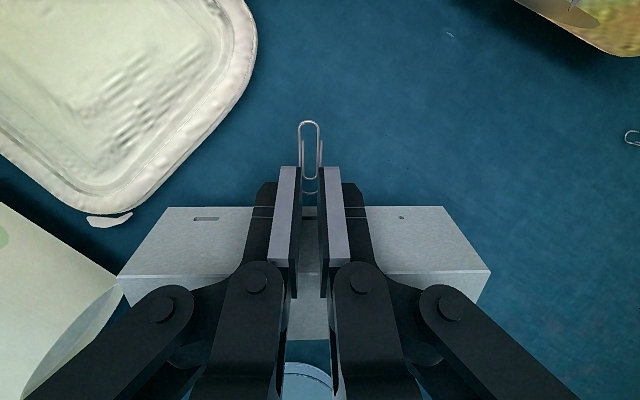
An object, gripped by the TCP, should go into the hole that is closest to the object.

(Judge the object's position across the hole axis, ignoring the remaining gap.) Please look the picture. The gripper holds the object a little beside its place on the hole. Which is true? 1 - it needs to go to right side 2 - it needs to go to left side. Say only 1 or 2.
2
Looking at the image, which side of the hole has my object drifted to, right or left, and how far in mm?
Right, 2 mm
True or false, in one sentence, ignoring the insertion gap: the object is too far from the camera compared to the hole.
True, it is too far from the camera.
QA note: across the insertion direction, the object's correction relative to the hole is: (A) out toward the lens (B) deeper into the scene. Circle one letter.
A
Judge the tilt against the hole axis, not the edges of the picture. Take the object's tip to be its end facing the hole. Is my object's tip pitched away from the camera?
Yes.
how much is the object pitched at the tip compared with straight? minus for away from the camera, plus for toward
-7°
